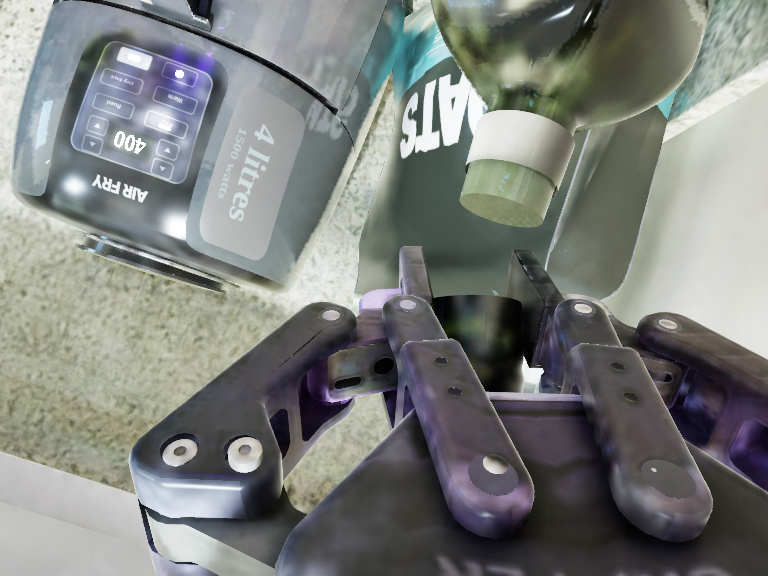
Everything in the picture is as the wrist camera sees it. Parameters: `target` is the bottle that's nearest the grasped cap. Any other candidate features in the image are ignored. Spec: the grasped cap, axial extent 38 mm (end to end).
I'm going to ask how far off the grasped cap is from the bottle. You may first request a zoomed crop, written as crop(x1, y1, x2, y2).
crop(360, 100, 670, 410)
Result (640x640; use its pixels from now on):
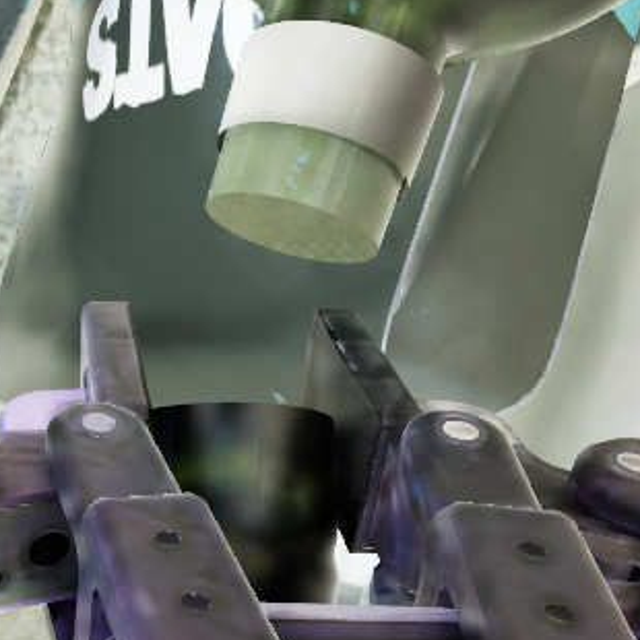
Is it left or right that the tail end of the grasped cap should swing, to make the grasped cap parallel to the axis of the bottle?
Left
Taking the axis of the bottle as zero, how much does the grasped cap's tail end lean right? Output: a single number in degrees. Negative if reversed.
18
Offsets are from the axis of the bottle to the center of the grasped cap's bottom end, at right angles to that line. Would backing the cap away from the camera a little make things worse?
No
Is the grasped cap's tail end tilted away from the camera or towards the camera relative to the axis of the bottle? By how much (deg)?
Towards, 5°
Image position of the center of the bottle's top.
[289, 229]
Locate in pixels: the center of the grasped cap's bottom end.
[226, 423]
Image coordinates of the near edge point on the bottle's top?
[298, 201]
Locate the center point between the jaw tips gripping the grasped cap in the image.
[213, 357]
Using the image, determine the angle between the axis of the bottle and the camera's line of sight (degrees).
73°
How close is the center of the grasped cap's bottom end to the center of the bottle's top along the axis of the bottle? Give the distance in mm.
32 mm
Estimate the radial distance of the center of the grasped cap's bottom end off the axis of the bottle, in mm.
5 mm
